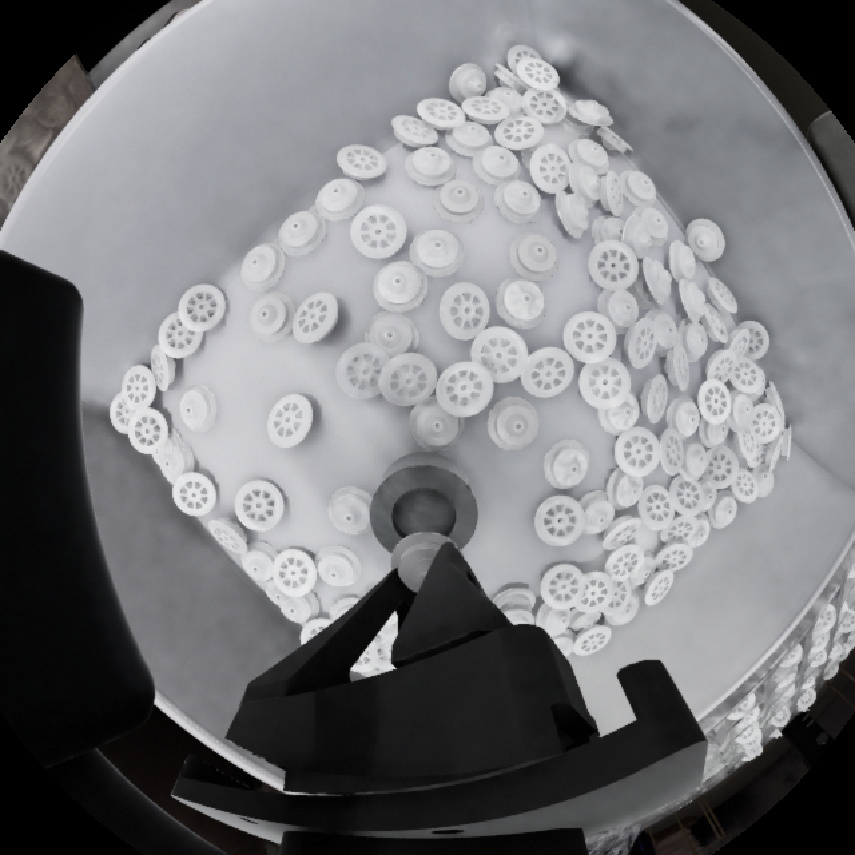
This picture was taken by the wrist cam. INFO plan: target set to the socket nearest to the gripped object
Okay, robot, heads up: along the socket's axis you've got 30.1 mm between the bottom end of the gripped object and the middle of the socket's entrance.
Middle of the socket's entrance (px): (423, 517)
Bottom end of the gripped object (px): (427, 562)
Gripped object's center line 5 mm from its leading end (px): (426, 569)
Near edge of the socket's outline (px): (423, 487)
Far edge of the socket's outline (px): (423, 546)
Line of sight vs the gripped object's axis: 33°
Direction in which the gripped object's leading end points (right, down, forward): [0.04, -0.19, 0.98]
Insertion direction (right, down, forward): [-0.01, -0.15, 0.99]
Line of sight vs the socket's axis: 23°
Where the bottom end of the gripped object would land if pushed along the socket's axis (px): (427, 530)
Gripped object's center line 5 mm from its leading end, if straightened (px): (427, 568)
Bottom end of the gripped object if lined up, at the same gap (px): (423, 548)

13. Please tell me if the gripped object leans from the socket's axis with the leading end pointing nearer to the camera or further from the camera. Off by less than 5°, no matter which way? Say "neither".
neither

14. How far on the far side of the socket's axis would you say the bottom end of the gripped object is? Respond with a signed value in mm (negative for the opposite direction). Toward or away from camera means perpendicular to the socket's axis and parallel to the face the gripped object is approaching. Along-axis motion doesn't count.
6.2

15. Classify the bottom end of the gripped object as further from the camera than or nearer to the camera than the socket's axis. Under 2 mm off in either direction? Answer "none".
Further
